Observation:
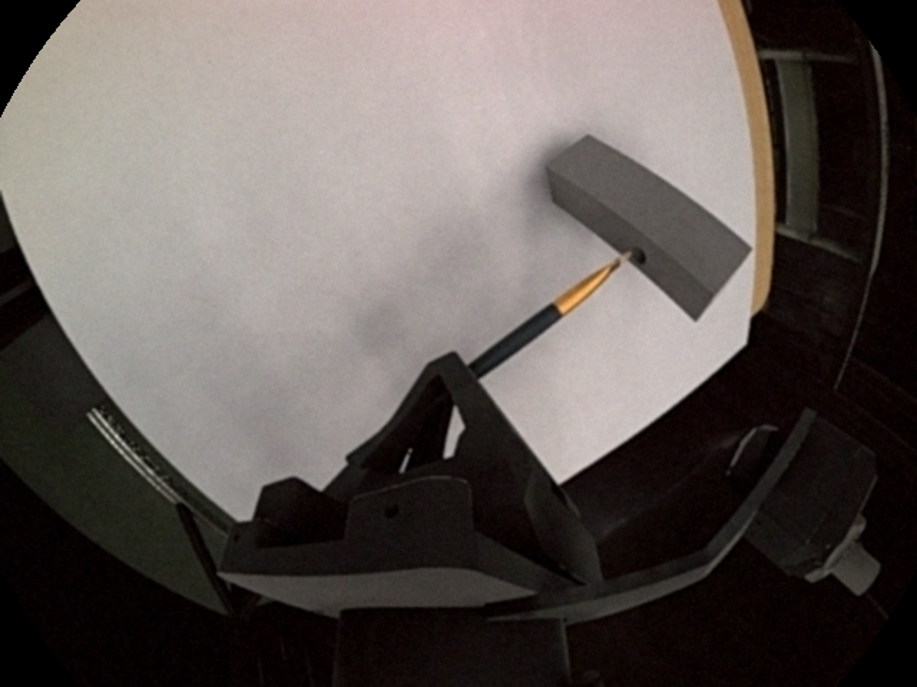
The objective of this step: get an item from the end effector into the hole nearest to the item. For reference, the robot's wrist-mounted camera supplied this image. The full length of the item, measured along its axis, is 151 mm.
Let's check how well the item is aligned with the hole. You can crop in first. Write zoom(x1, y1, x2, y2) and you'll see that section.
zoom(550, 160, 700, 310)
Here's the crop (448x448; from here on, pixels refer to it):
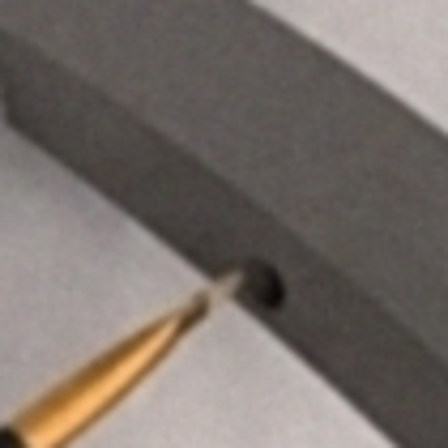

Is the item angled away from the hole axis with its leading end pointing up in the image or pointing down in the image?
down

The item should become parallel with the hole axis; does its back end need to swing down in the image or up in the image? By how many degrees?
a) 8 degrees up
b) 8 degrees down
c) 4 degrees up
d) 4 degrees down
d
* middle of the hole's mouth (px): (263,284)
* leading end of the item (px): (242,274)
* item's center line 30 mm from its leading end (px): (89,393)
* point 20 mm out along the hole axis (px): (172,369)
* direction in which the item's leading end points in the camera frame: [0.80, -0.59, -0.06]
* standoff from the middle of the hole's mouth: 0.2 cm
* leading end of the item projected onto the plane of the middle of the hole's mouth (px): (249,268)
